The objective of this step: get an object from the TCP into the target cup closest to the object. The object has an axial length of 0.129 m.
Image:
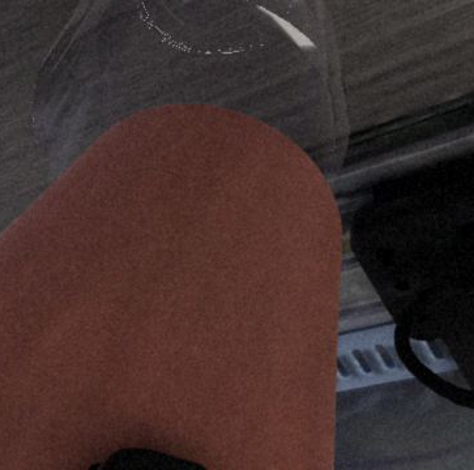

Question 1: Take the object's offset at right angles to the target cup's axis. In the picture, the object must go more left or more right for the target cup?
More left
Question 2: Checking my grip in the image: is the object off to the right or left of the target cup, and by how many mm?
Right, 8.7 mm
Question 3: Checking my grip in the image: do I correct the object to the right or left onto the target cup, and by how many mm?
Left, 8.7 mm
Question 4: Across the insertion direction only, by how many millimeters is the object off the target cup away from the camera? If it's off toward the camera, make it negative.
-6.2 mm
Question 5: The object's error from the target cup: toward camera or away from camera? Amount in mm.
Toward camera, 6.2 mm.
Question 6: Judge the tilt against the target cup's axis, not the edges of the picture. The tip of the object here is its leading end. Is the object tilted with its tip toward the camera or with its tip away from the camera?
It's tilted 6° with its tip away from the camera.
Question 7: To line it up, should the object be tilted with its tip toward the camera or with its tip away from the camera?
Tilt it 6° with its tip toward the camera.
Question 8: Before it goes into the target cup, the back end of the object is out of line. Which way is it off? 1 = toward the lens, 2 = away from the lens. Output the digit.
1
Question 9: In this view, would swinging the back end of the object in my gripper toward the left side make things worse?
Yes
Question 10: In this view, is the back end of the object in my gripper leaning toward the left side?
Yes
